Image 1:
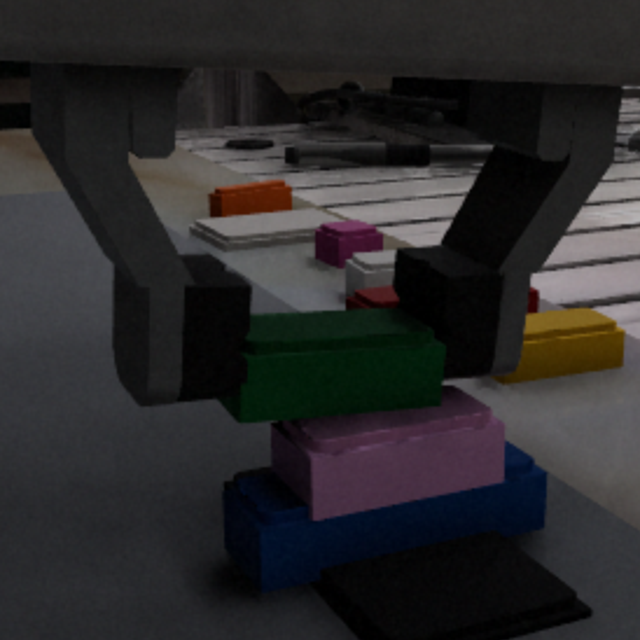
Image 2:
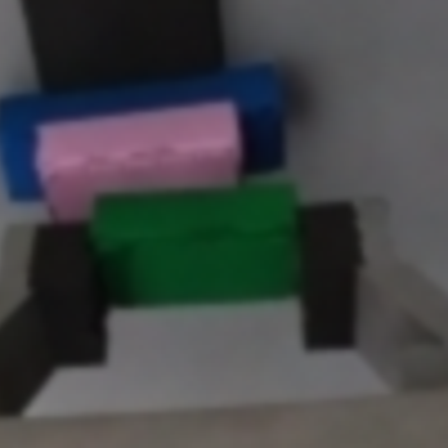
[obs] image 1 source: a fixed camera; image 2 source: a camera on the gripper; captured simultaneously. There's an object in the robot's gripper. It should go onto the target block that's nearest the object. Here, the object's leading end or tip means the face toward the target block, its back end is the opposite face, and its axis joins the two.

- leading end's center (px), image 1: (323, 396)
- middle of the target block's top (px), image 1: (388, 410)
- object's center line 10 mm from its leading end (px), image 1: (327, 333)
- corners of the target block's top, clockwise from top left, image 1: (278, 410), (452, 382), (498, 410), (315, 442)
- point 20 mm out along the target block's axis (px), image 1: (389, 281)
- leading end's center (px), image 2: (197, 225)
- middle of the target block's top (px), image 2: (144, 196)
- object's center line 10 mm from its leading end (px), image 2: (198, 268)
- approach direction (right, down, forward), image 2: [-0.06, -0.62, 0.78]
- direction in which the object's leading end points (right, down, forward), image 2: [0.00, -0.61, 0.80]
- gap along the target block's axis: 1.4 mm
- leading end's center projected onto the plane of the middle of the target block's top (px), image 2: (197, 219)
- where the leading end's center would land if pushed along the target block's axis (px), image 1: (323, 405)

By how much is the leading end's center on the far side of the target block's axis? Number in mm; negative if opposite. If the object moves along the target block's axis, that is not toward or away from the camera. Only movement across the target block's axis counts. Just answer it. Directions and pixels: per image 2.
+6.0

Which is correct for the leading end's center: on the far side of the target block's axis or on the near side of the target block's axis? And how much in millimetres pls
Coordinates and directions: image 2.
6.0 mm to the far side

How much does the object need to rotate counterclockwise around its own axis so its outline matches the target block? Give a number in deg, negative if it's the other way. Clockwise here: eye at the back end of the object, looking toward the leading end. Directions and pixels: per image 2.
+2

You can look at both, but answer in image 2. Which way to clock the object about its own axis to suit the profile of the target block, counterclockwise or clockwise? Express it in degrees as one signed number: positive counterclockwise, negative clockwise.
+2

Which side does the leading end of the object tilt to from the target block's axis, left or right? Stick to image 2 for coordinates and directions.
right

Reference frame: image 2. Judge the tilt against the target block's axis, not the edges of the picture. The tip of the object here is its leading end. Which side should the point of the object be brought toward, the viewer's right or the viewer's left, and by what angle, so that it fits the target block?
The viewer's left, 4°
